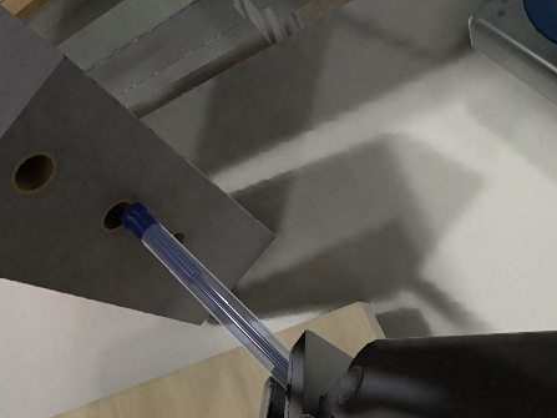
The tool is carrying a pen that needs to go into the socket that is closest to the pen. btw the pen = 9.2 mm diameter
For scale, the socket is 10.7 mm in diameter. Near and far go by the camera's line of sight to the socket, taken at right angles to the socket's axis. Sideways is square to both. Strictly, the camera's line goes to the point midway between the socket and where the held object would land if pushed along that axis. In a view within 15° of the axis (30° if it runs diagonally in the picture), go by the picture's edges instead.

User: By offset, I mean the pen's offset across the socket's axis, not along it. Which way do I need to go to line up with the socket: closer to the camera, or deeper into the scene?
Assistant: Closer to the camera.

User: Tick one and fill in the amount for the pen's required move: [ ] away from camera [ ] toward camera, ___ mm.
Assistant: Toward camera, 3 mm

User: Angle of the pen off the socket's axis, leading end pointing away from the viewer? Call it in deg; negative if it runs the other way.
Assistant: +1

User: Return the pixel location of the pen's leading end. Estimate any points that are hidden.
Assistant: (132, 214)

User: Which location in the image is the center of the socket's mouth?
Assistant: (117, 215)

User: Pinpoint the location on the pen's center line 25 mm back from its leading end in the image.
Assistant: (183, 265)

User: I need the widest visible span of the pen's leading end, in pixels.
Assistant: 28 px

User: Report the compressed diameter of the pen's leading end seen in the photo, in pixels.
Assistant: 16 px

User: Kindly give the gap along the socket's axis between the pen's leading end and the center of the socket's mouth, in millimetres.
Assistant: 1 mm

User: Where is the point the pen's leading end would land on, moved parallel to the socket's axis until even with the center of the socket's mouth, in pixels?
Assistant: (130, 211)
